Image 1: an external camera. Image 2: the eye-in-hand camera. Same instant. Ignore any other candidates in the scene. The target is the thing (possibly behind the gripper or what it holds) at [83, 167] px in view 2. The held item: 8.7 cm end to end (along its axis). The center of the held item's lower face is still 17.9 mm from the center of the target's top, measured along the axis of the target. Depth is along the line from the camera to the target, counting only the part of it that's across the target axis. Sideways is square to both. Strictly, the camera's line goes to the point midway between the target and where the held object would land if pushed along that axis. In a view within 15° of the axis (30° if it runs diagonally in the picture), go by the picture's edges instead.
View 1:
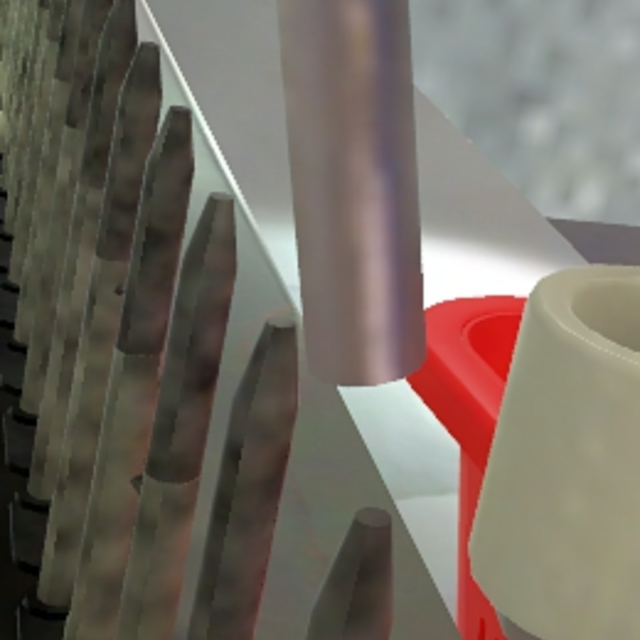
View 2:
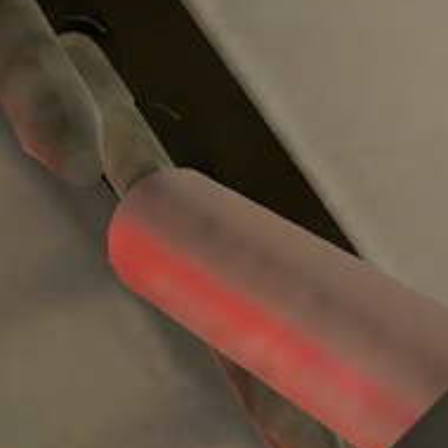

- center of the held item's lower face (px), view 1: [367, 359]
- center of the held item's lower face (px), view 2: [169, 232]
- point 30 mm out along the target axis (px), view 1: [429, 261]
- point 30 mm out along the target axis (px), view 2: [160, 307]
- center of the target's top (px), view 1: [373, 516]

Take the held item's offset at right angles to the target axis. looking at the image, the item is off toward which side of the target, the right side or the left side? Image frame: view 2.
the right side

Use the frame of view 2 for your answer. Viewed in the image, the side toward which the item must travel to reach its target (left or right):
Left
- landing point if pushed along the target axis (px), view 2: [122, 156]
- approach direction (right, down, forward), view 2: [-0.36, -0.37, 0.85]
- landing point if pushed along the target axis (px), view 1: [335, 510]
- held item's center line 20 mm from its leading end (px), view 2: [282, 302]
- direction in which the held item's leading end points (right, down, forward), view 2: [-0.56, -0.24, 0.80]

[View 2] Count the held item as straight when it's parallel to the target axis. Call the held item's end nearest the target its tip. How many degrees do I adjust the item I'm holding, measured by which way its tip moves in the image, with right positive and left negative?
14°

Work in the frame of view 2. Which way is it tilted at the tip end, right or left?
left

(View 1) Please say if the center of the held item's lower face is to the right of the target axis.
no

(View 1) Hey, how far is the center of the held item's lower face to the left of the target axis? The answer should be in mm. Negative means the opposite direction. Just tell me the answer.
4
